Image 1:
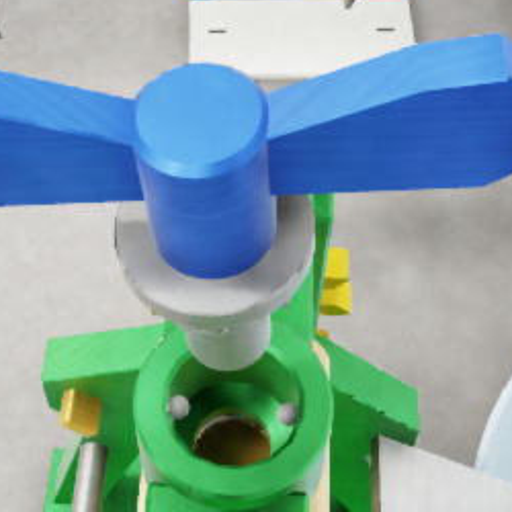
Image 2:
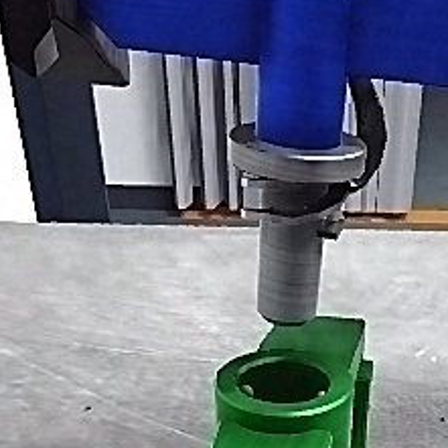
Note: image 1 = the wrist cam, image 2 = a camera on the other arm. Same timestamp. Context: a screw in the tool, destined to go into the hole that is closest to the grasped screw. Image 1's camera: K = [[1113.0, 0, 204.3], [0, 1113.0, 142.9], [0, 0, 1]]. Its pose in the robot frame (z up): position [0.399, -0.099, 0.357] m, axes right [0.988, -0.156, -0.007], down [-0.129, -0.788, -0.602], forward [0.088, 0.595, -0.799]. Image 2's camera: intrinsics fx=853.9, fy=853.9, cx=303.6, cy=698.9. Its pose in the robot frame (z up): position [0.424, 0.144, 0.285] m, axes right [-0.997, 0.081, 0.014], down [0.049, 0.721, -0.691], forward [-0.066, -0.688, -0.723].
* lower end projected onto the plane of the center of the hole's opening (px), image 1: (227, 379)
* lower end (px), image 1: (228, 335)

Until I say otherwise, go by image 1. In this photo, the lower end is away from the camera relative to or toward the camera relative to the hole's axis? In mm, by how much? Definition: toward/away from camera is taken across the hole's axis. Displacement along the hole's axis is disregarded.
3 mm away

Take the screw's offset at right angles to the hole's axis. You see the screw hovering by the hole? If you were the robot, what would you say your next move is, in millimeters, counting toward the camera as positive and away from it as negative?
+3 mm
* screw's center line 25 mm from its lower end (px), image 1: (216, 246)
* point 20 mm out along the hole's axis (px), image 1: (234, 338)
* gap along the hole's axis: 14 mm
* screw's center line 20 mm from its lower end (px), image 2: (293, 205)
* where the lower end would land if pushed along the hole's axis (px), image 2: (286, 386)
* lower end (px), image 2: (286, 317)
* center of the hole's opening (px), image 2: (284, 379)
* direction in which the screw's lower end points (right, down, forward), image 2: [-0.09, 0.70, 0.71]

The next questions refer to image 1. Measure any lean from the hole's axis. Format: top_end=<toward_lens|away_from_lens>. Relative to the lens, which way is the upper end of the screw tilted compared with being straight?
top_end=toward_lens

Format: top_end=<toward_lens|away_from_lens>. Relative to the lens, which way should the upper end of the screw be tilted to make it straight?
top_end=away_from_lens

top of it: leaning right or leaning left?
left
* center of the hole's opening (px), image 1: (232, 399)
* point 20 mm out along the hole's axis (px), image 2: (283, 280)

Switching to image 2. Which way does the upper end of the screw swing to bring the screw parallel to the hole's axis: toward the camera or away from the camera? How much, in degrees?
1 deg toward

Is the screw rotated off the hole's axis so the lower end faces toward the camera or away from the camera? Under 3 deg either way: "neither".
neither
